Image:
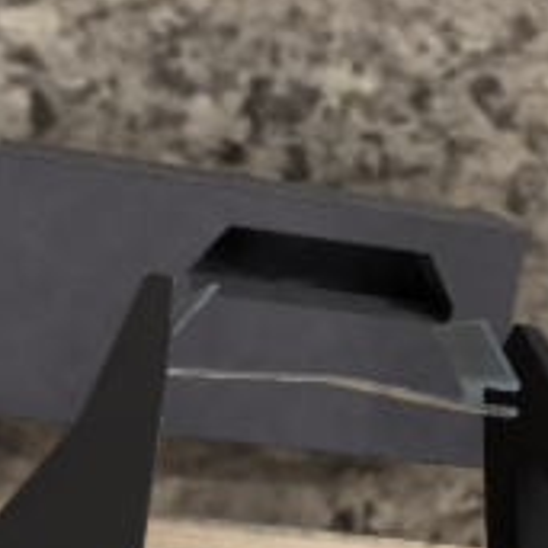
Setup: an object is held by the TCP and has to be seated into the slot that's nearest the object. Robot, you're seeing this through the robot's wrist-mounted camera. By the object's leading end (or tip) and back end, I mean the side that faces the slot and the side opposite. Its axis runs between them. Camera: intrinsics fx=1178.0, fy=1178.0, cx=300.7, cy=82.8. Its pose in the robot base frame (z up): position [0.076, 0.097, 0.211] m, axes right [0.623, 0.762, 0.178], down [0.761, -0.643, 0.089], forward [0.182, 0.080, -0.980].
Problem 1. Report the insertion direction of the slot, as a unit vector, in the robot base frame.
[0.00, 0.00, -1.00]
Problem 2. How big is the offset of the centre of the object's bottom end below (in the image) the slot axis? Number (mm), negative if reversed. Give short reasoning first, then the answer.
Leading end at [312, 349], slot at [325, 274]
Gap along the axis ≈ 33.5 mm
Pushed straight in, it lands at [275, 287]
Its miss has a component of 11.2 px toward the bottom of the picture
Scale that way ≈ 5.79 px/mm
Offset = 11.2 / 5.79 = 1.9 mm
Answer: 1.9
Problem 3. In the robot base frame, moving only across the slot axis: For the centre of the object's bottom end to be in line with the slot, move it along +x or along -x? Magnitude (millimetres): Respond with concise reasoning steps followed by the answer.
Move right ≈ 8.6 mm, along [0.63, 0.77, 0.00]
Move toward the bottom of the picture ≈ -1.9 mm, along [0.77, -0.63, 0.00]
x: 8.6 × 0.63 + -1.9 × 0.77 = 4.0 mm
Answer: 4.0 mm +x
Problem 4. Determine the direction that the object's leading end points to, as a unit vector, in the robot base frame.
[0.23, -0.20, -0.95]
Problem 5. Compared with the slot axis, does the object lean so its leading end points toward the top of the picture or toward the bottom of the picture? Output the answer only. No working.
Down
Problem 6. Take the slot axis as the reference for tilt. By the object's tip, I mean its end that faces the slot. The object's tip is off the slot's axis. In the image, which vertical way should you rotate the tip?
Up
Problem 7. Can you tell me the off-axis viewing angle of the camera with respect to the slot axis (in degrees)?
18
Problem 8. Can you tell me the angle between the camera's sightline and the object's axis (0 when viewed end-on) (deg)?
11
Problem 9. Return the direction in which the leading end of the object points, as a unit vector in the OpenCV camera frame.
[-0.18, 0.22, 0.96]
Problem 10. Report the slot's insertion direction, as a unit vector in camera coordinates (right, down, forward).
[-0.18, -0.09, 0.98]
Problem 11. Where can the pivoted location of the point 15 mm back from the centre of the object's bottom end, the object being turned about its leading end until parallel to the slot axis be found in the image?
[334, 385]
